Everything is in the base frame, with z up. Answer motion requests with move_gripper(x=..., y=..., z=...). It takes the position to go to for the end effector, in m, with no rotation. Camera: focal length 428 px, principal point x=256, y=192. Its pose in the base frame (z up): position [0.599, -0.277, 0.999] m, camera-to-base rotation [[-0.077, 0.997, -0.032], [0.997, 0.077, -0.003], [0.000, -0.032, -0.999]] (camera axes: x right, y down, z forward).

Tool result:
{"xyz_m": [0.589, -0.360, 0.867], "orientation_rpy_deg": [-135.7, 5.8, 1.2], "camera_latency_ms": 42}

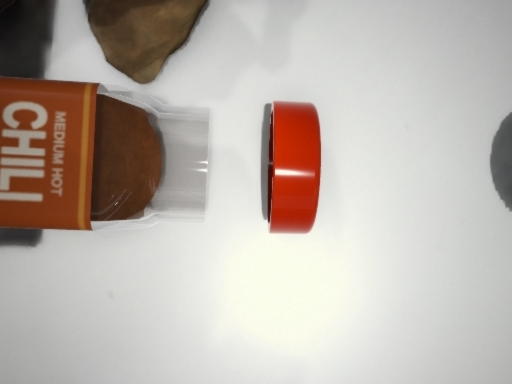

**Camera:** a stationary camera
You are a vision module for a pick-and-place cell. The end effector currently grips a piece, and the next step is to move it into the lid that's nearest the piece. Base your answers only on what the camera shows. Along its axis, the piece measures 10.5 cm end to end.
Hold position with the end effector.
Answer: move_gripper(x=0.589, y=-0.360, z=0.867)
